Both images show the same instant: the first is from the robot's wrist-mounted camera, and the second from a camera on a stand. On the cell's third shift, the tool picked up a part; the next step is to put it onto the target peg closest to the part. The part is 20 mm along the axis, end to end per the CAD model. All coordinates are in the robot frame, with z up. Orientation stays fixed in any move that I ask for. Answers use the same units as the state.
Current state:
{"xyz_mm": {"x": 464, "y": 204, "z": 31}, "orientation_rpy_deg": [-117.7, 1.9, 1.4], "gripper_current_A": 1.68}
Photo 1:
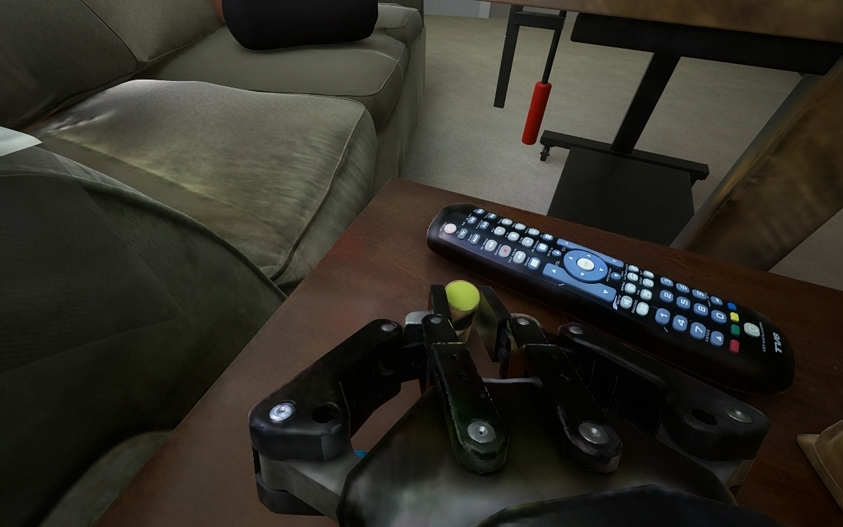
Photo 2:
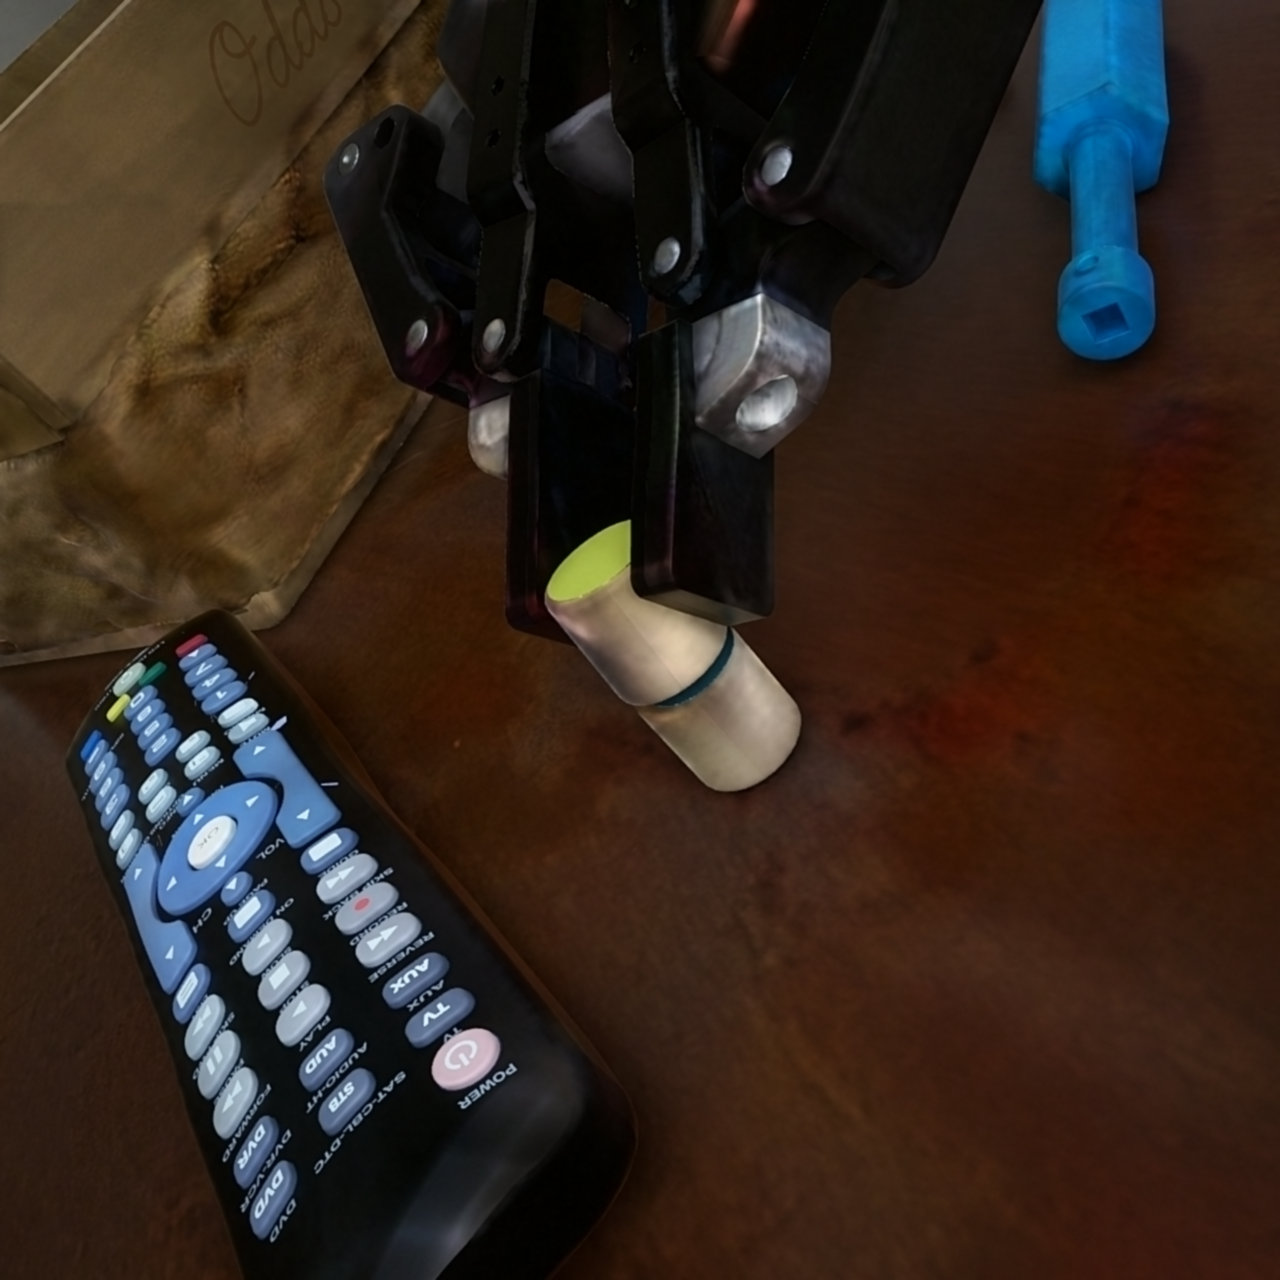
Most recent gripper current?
1.68 A
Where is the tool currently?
{"x": 464, "y": 204, "z": 31}
